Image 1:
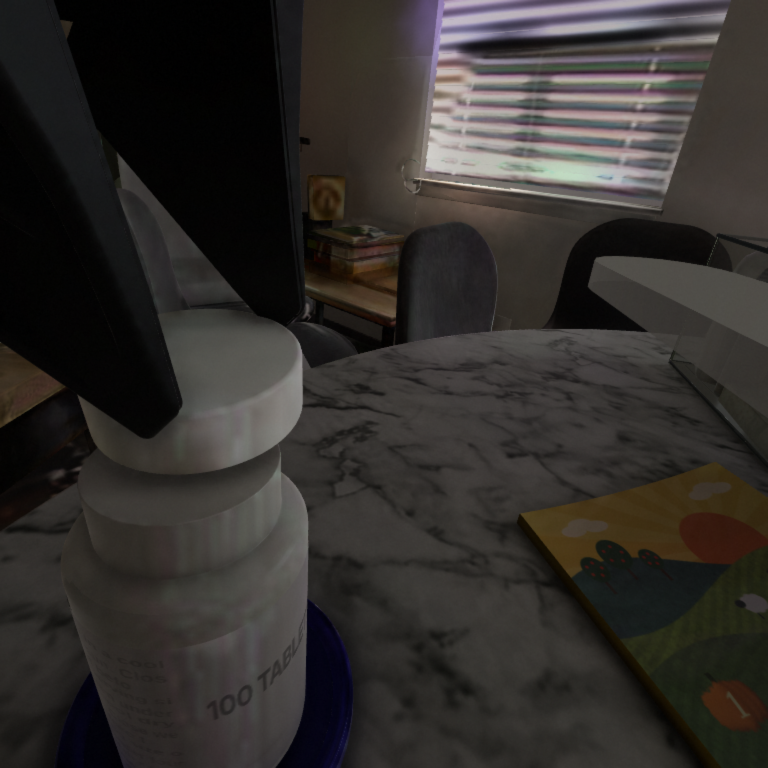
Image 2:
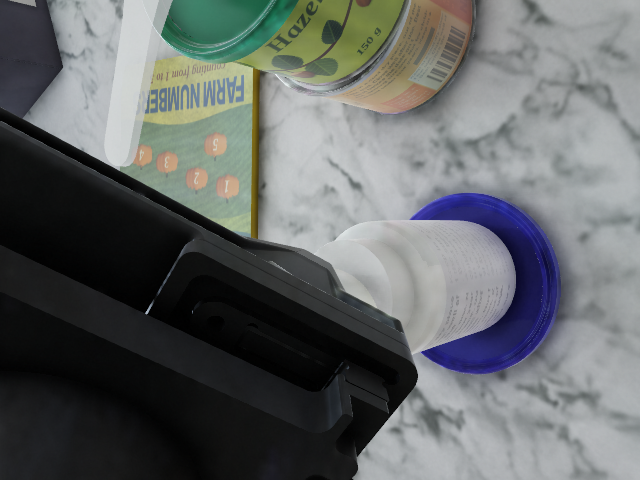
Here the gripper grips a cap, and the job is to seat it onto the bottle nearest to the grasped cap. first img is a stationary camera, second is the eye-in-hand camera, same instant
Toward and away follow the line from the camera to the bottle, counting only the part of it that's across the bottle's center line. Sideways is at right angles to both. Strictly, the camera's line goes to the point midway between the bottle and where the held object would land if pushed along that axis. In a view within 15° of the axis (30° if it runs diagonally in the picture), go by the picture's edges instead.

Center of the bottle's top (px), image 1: (185,458)
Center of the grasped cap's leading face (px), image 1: (203,406)
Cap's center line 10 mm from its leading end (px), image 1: (196,370)
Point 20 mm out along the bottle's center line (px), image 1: (174,376)
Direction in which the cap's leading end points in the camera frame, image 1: [-0.07, 0.82, 0.56]
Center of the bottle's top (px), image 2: (344,296)
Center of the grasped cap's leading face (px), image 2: (326,333)
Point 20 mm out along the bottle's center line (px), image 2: (308,302)
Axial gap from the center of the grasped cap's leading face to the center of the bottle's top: 5.4 mm
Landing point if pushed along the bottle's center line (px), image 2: (335,331)
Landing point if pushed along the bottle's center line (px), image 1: (205,425)
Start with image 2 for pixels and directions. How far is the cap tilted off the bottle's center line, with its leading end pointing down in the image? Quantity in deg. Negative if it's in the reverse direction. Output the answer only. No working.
5
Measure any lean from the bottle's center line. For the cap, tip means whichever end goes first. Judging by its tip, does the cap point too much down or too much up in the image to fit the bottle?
down
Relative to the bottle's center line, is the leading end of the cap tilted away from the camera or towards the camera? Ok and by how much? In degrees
5 degrees away
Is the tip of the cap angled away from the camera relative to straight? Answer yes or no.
yes
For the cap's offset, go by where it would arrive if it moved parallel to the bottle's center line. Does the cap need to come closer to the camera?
Yes.
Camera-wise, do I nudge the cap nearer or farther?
nearer
